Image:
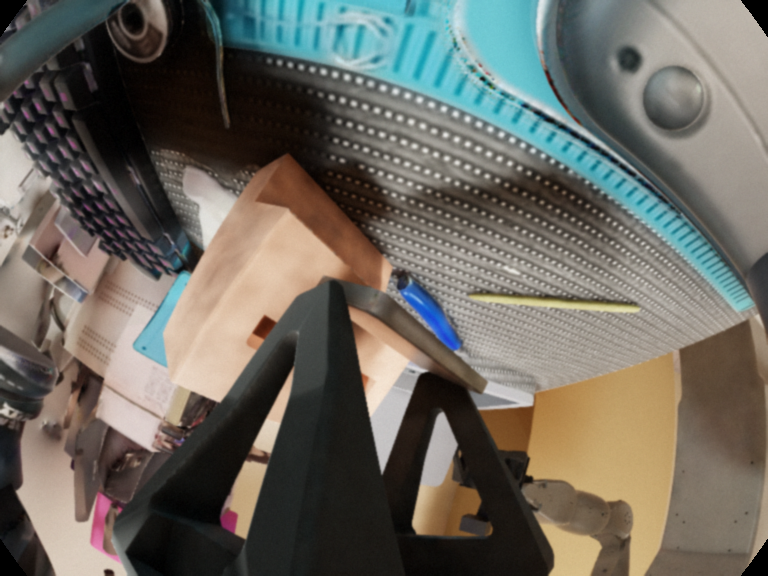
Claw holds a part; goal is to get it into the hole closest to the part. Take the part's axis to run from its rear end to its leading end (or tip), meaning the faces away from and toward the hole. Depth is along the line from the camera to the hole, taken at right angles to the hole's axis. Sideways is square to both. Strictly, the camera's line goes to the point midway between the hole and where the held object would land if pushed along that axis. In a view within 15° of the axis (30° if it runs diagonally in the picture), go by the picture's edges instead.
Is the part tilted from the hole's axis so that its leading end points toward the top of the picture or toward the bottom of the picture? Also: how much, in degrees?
down, 5.3°

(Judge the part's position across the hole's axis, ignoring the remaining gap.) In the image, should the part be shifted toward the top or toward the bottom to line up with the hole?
Toward the bottom

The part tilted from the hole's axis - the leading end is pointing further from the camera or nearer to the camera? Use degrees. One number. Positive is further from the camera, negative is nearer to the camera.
6.7

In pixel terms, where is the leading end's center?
(376, 329)

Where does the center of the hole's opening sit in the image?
(321, 367)

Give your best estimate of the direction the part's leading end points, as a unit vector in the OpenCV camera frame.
[-0.63, -0.15, 0.76]

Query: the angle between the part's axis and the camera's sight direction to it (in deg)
41.3°

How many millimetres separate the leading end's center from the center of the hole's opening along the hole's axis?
13.6 mm

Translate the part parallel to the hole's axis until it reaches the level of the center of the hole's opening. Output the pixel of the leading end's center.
(352, 314)

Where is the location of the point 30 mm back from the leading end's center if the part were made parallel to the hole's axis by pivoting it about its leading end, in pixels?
(448, 373)

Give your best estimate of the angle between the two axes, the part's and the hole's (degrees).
8.6°
